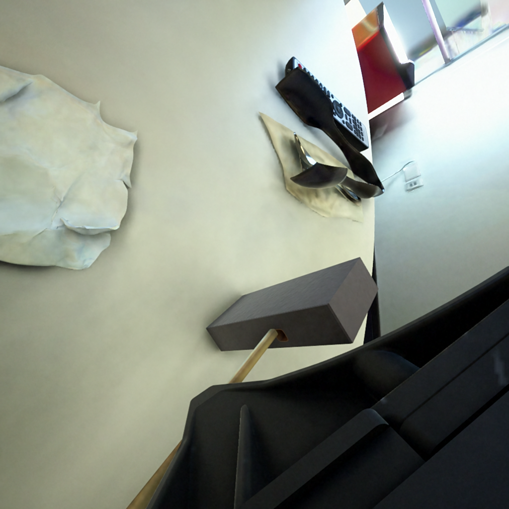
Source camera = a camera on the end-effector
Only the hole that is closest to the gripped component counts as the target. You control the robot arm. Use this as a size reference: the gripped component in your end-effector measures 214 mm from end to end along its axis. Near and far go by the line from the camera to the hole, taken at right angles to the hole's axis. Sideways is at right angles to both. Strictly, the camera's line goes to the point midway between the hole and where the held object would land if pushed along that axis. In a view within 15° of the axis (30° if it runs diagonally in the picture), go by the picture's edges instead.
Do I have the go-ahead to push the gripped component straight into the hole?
No. Tilt the gripped component's rear end 3 deg closer to the camera, pivoting on its leading end. Shift the gripped component 0.0038 m right. Then push it straight in.

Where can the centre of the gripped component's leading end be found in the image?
(274, 331)

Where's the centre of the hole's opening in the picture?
(280, 335)

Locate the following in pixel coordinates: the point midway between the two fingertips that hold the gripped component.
(207, 398)

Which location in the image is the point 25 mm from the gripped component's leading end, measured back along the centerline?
(246, 367)

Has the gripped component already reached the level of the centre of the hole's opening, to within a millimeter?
Yes

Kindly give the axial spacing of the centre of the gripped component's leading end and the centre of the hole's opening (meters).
0.0007

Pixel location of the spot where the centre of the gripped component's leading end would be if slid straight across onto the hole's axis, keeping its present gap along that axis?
(279, 336)

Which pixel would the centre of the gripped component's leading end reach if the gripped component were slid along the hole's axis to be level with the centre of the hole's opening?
(274, 330)
